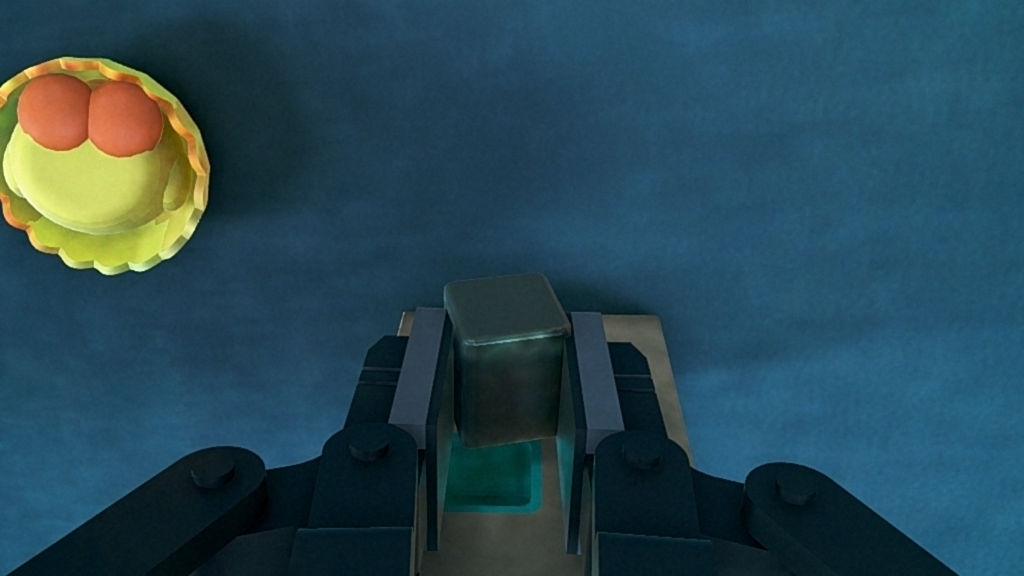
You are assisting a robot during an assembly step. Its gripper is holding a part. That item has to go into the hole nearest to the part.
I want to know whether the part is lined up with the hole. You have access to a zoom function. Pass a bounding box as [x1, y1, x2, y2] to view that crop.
[320, 240, 640, 560]
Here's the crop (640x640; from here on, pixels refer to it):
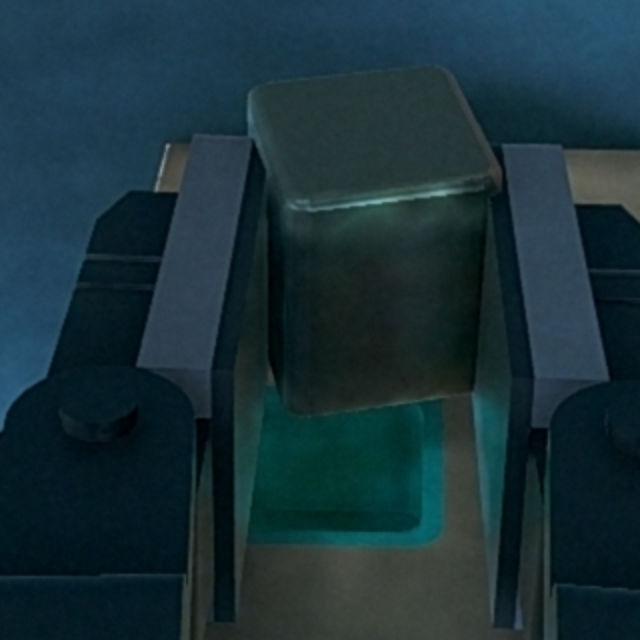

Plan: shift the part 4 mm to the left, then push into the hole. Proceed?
No. Swing the part's back end 6° further from the camera, pivoting on its leading end. Roll it 15° clockwise, as seen from its back end. Then make that move, and guide it straight in.

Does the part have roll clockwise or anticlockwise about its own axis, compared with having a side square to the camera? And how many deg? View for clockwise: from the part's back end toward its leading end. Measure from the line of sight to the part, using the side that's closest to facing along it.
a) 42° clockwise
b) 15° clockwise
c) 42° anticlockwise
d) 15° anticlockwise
d

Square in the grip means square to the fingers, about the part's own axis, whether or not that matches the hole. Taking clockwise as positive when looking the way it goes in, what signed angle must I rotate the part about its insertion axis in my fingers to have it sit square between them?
15°

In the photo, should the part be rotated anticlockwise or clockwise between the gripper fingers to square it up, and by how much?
It should be rotated 15° clockwise between the fingers.
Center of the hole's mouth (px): [318, 460]
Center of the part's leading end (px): [365, 342]
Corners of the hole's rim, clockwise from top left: [224, 396], [423, 399], [422, 532], [202, 528]
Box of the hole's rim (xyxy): [202, 396, 423, 532]
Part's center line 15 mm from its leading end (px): [369, 205]
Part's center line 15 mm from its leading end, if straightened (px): [365, 195]
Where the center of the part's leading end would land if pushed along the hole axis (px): [365, 460]
